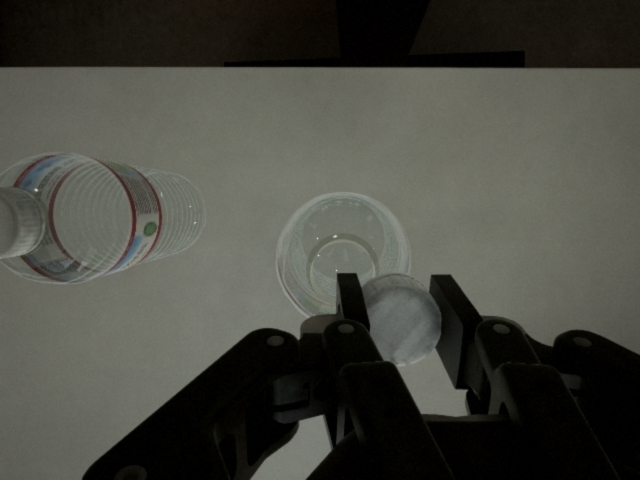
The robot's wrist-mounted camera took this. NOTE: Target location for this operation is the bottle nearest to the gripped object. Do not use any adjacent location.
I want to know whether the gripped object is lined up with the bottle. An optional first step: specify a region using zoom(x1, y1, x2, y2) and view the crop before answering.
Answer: zoom(290, 150, 550, 410)
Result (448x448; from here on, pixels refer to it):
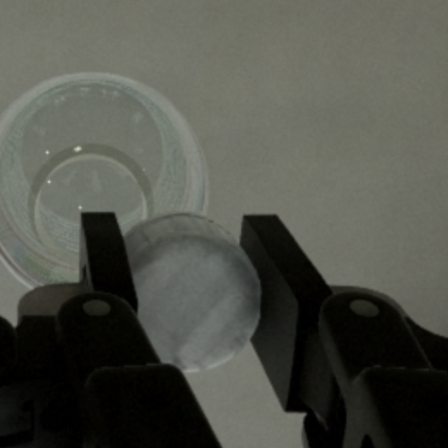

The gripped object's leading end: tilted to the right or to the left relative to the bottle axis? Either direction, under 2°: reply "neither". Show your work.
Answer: Leading end at [176, 278]
10 mm back along its center line: [185, 296]
If it were straight, that would be at [181, 290]
The difference has a component of 4.0 px to the right
At about 5.29 px/mm, that's 4.0 / 5.29 = 0.8 mm
Its tail end leans asin(0.8 / 10) = 5° that way, so its leading end points to the left
Answer: left

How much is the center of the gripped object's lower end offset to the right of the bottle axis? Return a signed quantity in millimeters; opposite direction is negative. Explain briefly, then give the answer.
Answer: Leading end at [176, 278], bottle at [90, 206]
Gap along the axis ≈ 26.2 mm
Pushed straight on, it lands at [165, 253]
Its miss has a component of 75.2 px to the right
Scale that way ≈ 4.3 px/mm
Offset = 75.2 / 4.3 = 17.5 mm
Answer: +17.5

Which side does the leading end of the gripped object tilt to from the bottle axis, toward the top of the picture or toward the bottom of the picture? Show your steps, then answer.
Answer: Leading end at [176, 278]
10 mm back along its center line: [185, 296]
If it were straight, that would be at [181, 290]
The difference has a component of 6.9 px toward the bottom of the picture
At about 5.17 px/mm, that's 6.9 / 5.17 = 1.3 mm
Its tail end leans asin(1.3 / 10) = 7° that way, so its leading end points toward the top of the picture
Answer: up

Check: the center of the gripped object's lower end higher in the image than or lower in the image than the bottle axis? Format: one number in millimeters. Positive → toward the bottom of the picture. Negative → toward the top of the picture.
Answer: +11.0
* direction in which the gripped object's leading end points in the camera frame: [-0.03, -0.21, 0.98]
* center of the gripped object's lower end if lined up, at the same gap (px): [90, 224]
